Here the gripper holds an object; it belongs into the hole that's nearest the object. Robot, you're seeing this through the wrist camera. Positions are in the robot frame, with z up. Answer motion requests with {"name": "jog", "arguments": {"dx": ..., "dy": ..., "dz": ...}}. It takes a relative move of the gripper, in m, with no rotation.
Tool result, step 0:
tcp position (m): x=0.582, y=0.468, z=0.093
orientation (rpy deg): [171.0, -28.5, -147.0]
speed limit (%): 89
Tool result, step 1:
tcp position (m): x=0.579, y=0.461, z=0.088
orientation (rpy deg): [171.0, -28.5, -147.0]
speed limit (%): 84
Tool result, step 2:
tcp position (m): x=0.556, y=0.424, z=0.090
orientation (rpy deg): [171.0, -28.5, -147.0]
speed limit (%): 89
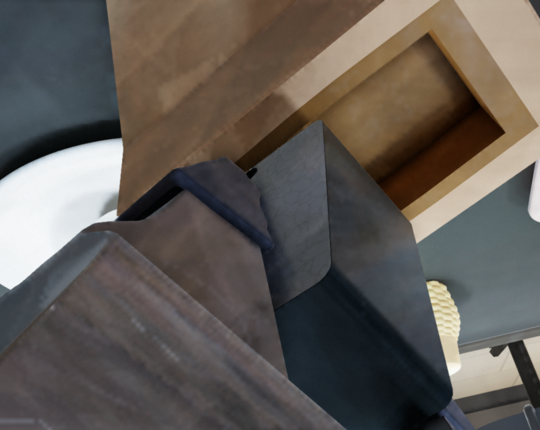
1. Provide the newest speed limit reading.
89%

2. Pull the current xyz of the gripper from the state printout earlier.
x=0.556, y=0.424, z=0.090
